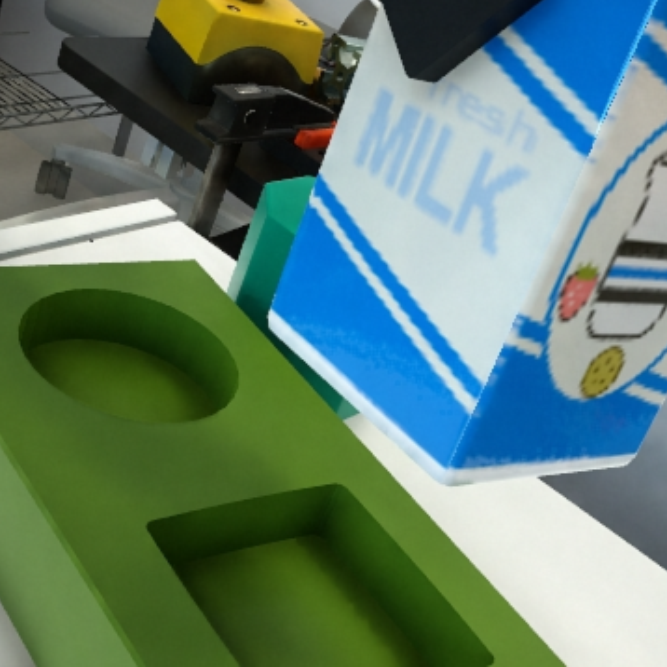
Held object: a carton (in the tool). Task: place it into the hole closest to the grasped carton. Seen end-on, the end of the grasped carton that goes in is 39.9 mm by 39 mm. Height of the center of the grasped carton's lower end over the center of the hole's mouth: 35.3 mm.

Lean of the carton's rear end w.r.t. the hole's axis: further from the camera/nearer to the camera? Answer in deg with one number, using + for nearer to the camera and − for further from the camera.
-7
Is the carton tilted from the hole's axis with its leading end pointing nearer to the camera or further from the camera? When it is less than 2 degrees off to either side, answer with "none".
Nearer
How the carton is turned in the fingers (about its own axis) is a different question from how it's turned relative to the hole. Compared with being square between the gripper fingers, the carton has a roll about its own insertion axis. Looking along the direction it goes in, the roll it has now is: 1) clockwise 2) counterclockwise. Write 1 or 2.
1
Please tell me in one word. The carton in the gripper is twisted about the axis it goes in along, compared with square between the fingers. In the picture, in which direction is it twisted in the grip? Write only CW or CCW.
CW
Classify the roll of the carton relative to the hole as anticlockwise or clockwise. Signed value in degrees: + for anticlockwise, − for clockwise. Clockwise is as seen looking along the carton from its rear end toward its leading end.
-2
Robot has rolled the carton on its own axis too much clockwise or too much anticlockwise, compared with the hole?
clockwise
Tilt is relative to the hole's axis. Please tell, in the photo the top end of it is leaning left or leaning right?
left
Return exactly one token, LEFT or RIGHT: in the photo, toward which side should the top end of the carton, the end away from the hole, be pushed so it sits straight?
RIGHT
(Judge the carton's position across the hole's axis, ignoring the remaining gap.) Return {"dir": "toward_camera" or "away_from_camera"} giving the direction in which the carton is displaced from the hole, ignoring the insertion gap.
{"dir": "away_from_camera"}
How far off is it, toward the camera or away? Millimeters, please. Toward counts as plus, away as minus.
-5.7 mm
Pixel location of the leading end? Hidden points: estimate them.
(444, 399)
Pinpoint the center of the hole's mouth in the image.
(320, 591)
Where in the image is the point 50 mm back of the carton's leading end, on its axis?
(596, 50)
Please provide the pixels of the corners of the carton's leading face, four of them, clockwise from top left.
(260, 328), (447, 329), (629, 470), (440, 494)
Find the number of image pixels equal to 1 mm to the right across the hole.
6.8
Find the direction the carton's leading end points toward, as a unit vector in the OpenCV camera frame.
[-0.33, 0.87, 0.37]
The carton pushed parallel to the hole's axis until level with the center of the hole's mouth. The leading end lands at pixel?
(354, 581)
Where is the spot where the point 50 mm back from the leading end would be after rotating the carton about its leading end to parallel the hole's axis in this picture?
(608, 63)
